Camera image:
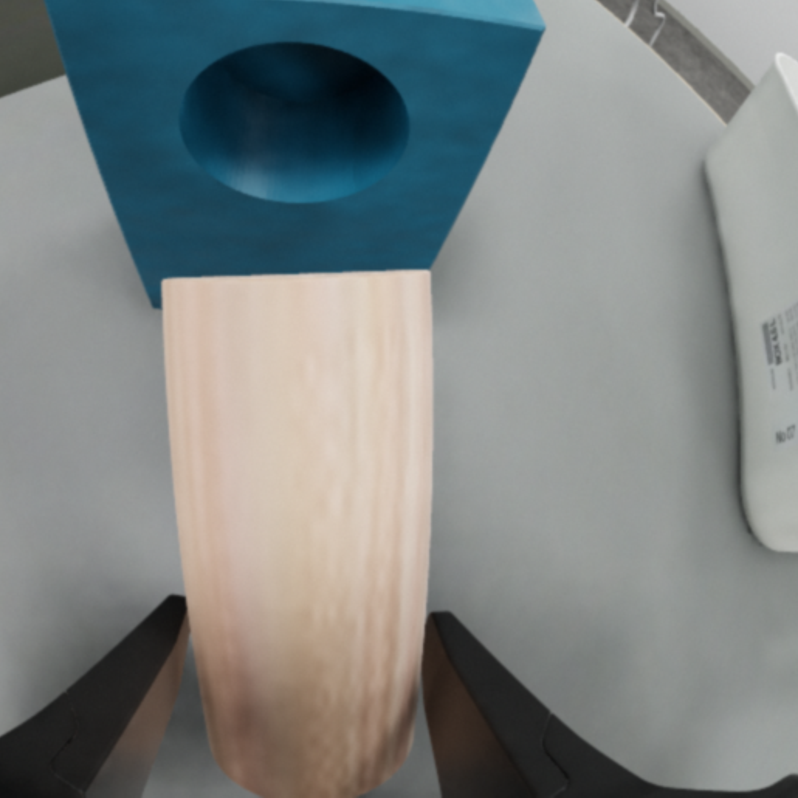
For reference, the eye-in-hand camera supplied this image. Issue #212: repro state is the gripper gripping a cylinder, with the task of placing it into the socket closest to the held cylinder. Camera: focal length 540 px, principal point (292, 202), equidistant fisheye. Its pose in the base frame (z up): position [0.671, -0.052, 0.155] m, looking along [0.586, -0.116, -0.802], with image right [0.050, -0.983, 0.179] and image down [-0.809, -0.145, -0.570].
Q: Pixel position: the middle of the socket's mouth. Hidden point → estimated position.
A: (293, 134)
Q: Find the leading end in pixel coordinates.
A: (295, 275)
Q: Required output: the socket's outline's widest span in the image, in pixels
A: 231 px
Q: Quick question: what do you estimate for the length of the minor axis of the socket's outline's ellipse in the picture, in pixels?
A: 160 px
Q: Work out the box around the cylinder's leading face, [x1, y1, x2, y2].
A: [161, 269, 429, 279]
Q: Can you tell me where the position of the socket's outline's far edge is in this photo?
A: (290, 202)
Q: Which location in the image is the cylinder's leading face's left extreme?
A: (165, 278)
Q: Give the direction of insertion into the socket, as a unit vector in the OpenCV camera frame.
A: [0.05, -0.81, 0.59]
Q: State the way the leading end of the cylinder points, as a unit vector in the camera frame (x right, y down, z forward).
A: [-0.03, -0.99, 0.12]
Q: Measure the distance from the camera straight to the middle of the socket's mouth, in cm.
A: 10.5 cm
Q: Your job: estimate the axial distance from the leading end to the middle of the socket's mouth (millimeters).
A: 30.0 mm
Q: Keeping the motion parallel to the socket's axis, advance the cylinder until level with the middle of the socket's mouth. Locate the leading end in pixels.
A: (303, 139)
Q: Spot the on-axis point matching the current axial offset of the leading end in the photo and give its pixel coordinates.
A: (284, 271)
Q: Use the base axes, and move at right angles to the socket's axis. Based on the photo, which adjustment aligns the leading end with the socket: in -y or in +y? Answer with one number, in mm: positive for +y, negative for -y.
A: 2.1
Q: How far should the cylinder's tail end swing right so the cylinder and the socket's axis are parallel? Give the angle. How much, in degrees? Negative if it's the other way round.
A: -5.3
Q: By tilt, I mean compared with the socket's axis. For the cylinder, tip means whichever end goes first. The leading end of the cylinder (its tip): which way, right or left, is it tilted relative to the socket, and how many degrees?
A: Left, 5.3°
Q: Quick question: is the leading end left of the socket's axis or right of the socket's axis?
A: Right
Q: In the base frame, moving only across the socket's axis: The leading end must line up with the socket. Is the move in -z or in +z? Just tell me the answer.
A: +z
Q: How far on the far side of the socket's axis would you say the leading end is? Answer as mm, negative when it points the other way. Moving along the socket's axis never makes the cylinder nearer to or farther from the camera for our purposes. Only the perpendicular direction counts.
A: 1.3
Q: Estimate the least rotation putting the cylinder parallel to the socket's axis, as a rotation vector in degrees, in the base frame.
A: [0, 28, -10]
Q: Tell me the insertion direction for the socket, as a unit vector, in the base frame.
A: [1.00, 0.00, 0.00]
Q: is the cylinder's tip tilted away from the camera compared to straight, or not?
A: no
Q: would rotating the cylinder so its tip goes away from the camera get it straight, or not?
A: yes
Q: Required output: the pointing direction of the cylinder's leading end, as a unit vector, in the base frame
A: [0.87, 0.16, 0.46]
